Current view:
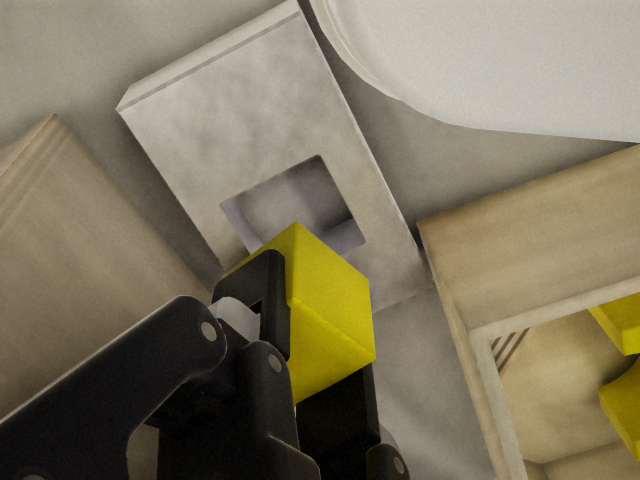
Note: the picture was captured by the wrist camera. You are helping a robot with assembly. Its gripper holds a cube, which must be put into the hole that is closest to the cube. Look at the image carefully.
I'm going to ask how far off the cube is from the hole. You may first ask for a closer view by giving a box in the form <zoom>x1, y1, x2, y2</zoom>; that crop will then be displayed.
<zoom>120, 100, 450, 430</zoom>
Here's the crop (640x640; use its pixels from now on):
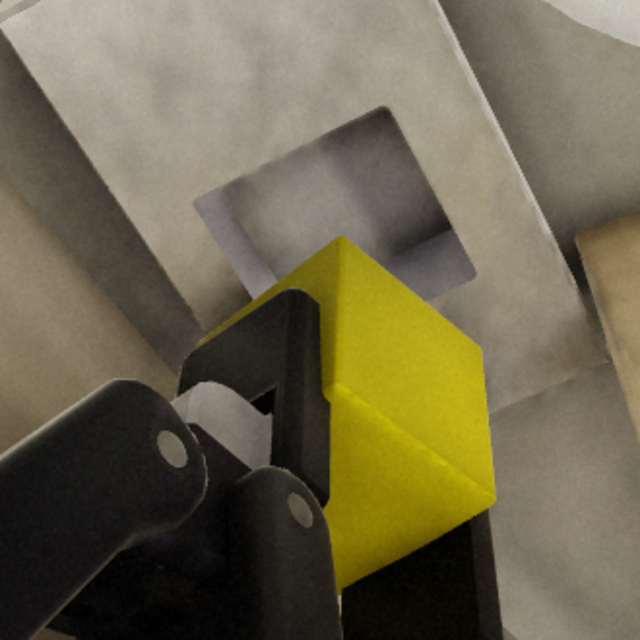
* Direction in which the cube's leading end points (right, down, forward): [-0.01, -0.64, 0.77]

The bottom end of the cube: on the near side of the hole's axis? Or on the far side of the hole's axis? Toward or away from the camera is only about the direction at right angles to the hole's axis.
Far side
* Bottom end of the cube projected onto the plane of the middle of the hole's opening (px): [337, 318]

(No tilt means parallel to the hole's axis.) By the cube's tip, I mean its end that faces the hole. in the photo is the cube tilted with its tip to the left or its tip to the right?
right
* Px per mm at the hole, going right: 6.8

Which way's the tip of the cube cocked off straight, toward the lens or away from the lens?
Toward

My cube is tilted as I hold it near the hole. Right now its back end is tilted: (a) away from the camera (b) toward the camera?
a
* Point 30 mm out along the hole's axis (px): [349, 347]

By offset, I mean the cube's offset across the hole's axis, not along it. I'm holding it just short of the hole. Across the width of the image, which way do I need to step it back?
To the right.

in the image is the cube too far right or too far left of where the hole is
too far left
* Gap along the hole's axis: 7.4 mm
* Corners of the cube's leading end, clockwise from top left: [194, 341], [341, 229], [484, 346], [338, 443]
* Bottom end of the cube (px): [339, 344]

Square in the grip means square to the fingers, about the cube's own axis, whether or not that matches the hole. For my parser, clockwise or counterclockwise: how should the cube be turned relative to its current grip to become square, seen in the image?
clockwise

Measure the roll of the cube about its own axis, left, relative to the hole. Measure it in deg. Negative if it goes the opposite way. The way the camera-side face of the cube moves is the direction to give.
17

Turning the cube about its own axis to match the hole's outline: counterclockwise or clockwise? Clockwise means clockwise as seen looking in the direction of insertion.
Clockwise
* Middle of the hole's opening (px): [338, 239]
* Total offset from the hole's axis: 13.5 mm
